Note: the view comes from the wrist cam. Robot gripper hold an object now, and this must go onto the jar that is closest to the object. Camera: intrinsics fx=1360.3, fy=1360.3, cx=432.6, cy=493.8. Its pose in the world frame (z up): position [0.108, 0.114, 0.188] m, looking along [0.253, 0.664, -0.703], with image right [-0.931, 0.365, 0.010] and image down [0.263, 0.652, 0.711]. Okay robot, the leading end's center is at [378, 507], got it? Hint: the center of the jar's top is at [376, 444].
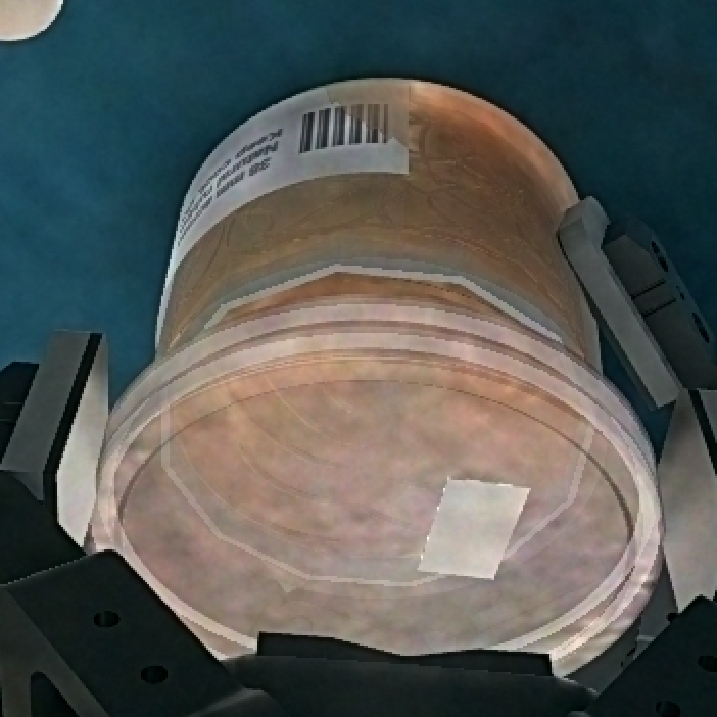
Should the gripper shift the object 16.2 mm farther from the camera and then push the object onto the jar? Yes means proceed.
No. Tilt the object's tail end 4 degrees closer to the camera, pivoting on its leading end. Then make that move, and push it straight on.

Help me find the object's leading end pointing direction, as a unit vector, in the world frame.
[-0.04, -0.06, -1.00]

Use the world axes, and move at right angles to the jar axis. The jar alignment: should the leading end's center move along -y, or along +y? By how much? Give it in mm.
+y, 14.5 mm

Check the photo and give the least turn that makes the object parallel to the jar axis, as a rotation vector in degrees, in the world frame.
[3, -2, 0]

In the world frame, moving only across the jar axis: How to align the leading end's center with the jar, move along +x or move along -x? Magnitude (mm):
+x, 7.2 mm
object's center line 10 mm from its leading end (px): [376, 557]
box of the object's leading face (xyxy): [95, 296, 658, 662]
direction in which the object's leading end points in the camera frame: [0.00, -0.76, 0.66]

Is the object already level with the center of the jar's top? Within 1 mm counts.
no
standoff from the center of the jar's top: 31.5 mm
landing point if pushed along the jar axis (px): [381, 375]
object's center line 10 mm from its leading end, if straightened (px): [376, 554]
